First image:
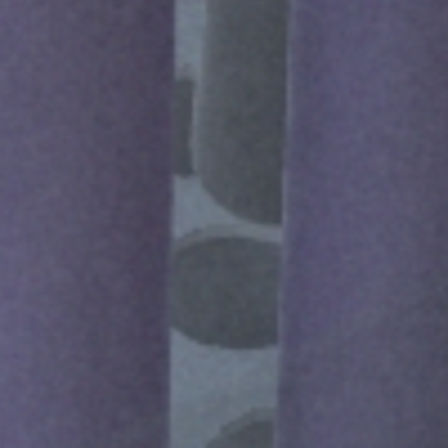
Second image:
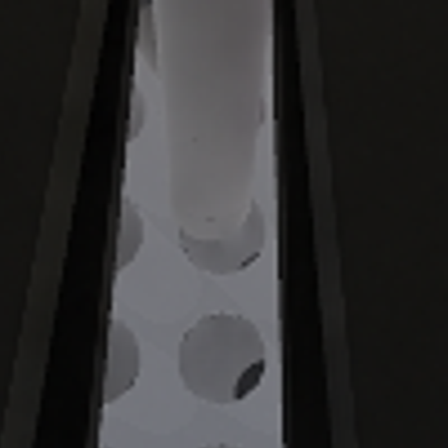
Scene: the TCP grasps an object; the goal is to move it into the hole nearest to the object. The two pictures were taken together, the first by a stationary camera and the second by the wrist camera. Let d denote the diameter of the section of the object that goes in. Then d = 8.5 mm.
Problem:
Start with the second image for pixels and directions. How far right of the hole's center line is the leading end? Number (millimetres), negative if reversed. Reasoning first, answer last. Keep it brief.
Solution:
Leading end at [210, 203], hole at [222, 230]
Gap along the axis ≈ 7.4 mm
Pushed straight in, it lands at [220, 215]
Its miss has a component of 2.0 px left
Scale that way ≈ 9.03 px/mm
Offset = 2.0 / 9.03 = 0.2 mm
So: -0.2

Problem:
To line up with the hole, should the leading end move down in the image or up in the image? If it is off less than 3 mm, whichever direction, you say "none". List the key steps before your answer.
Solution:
Leading end at [210, 203], hole at [222, 230]
Gap along the axis ≈ 7.4 mm
Pushed straight in, it lands at [220, 215]
Its miss has a component of 14.4 px up in the image
Scale that way ≈ 9.07 px/mm
Offset = 14.4 / 9.07 = 1.6 mm
So: none

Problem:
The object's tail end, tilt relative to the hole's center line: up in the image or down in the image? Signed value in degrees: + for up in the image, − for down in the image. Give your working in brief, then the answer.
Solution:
Leading end at [210, 203]
50 mm back along its center line: [211, 86]
If it were straight, that would be at [119, 95]
The difference has a component of 8.1 px up in the image
At about 11.52 px/mm, that's 8.1 / 11.52 = 0.7 mm
Its tail end leans asin(0.7 / 50) = 1° that way, so its leading end points down in the image
So: +1

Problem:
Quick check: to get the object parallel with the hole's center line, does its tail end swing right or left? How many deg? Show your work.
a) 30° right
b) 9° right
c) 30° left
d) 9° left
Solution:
Leading end at [210, 203]
50 mm back along its center line: [211, 86]
If it were straight, that would be at [119, 95]
The difference has a component of 90.5 px right
At about 11.7 px/mm, that's 90.5 / 11.7 = 7.7 mm
Its tail end leans asin(7.7 / 50) = 9° that way, so its leading end points left
So: d

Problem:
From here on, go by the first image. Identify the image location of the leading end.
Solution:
[272, 173]

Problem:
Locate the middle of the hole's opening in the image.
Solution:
[238, 285]

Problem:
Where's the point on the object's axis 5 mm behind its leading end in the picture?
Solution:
[280, 109]

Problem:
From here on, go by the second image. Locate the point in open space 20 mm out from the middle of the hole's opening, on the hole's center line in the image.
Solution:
[193, 196]

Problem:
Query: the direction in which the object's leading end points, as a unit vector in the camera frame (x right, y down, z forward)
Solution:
[-0.03, 0.37, 0.93]

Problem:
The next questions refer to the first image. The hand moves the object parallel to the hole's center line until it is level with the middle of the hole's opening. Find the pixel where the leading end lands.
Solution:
[267, 278]

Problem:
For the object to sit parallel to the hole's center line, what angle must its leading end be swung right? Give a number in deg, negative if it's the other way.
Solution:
+3
